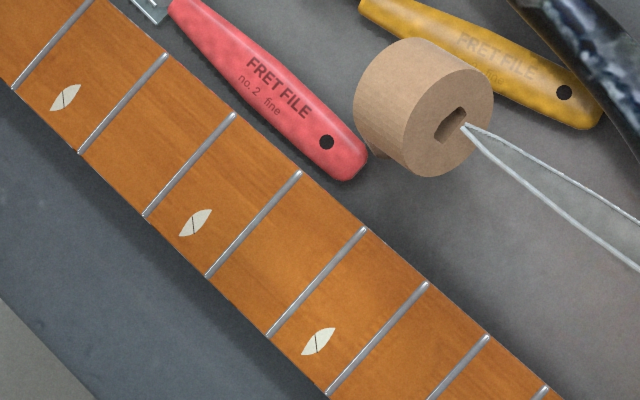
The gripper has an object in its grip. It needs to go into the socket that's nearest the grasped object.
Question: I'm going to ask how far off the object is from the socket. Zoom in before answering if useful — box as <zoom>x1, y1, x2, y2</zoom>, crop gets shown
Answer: <zoom>400, 40, 560, 200</zoom>
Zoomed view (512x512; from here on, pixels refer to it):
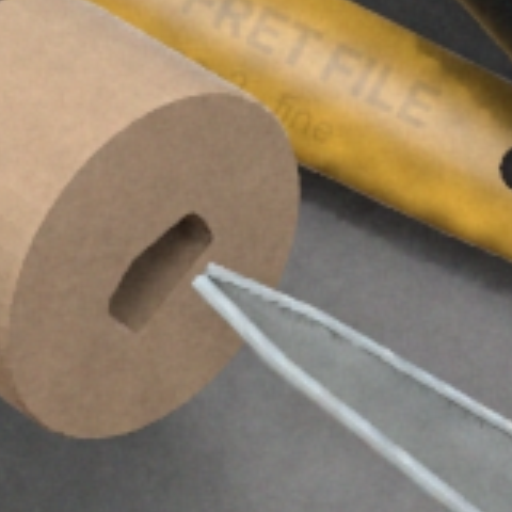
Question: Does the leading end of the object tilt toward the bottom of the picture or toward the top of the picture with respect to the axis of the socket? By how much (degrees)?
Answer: 1 degree up
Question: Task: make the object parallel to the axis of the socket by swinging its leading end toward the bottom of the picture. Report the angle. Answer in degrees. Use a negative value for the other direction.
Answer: 1
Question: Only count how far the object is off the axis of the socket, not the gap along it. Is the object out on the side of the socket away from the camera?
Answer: No
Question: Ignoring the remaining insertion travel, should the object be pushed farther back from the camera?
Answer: Yes.
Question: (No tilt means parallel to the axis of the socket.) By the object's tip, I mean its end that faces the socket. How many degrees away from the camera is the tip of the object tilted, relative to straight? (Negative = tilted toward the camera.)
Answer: -5°
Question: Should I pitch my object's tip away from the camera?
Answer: Yes.
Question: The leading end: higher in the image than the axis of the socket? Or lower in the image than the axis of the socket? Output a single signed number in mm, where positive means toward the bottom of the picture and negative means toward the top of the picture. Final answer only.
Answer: -1.7
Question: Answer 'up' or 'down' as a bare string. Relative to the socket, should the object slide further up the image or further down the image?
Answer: down
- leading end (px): [202, 275]
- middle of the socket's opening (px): [157, 270]
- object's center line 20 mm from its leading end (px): [374, 393]
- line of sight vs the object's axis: 57 degrees
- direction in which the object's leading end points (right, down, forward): [-0.61, -0.52, 0.59]
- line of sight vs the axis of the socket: 52 degrees
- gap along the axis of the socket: 8.7 mm
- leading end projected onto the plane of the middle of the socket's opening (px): [135, 232]
